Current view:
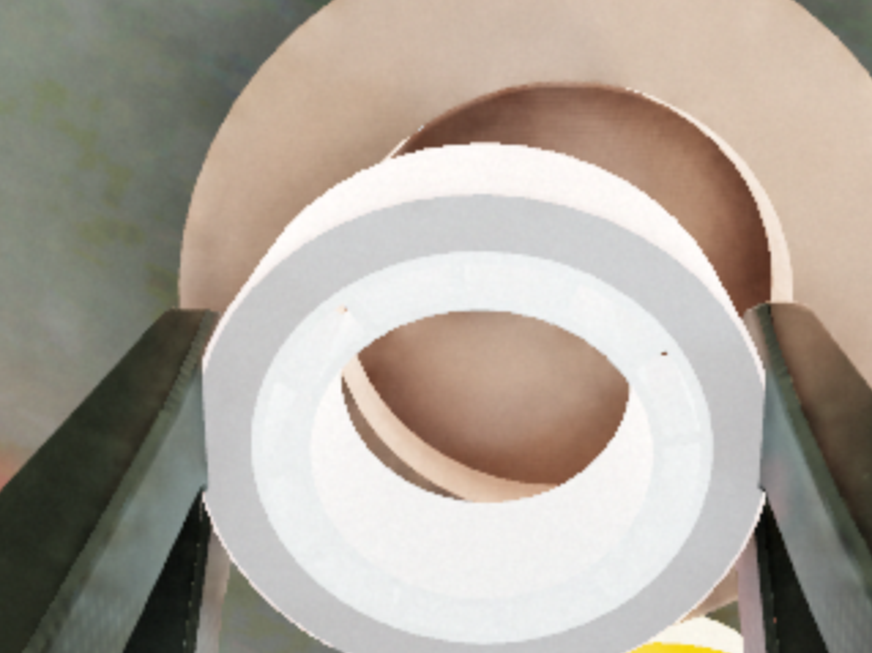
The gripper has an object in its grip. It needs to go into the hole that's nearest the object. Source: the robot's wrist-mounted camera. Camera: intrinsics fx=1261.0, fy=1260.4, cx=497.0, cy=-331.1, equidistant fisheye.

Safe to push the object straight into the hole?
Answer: No. Swing the object's tail end 7.5 deg toward the top of the picture, pivoting on its leading end. Move the object 7.2 mm to the right and 4.0 mm toward the top of the picture. Then push it straight in.
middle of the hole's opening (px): (562, 306)
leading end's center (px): (485, 380)
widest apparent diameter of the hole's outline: 464 px
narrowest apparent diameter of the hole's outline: 433 px
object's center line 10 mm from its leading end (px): (483, 424)
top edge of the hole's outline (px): (562, 80)
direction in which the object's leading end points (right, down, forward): [0.01, 0.18, 0.98]
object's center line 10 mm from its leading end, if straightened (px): (482, 410)
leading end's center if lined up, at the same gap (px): (569, 337)
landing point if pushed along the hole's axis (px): (488, 344)
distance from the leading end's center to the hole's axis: 8.2 mm
